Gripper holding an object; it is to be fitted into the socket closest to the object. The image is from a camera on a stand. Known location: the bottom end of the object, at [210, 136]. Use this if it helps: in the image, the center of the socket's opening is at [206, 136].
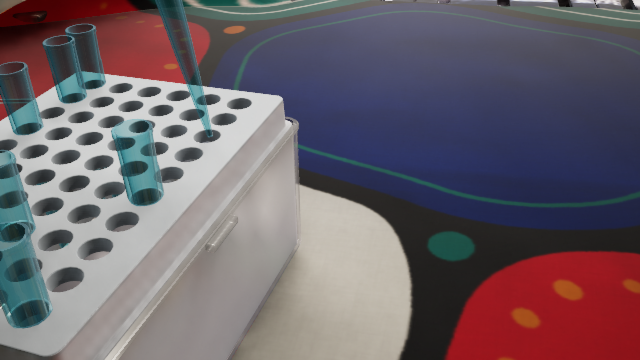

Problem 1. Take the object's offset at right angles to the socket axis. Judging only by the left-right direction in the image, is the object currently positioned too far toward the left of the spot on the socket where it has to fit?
No
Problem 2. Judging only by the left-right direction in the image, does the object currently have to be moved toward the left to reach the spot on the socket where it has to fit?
Yes
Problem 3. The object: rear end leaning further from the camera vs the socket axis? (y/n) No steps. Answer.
yes
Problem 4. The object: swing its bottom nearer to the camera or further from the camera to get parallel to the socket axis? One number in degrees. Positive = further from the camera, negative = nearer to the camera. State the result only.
12
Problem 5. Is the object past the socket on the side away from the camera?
No
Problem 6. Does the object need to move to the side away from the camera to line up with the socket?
Yes
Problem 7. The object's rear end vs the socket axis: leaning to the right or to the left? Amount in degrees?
9° left
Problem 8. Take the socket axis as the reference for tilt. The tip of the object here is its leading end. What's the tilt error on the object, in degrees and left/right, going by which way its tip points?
9° right
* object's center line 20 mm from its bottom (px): [188, 66]
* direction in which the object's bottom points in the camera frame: [0.22, 0.90, 0.37]
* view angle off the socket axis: 62°
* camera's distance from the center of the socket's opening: 19.2 cm
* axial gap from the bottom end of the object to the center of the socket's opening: 0.9 mm
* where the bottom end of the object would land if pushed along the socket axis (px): [210, 139]
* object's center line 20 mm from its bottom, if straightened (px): [200, 69]
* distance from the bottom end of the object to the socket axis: 2.4 mm
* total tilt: 15°
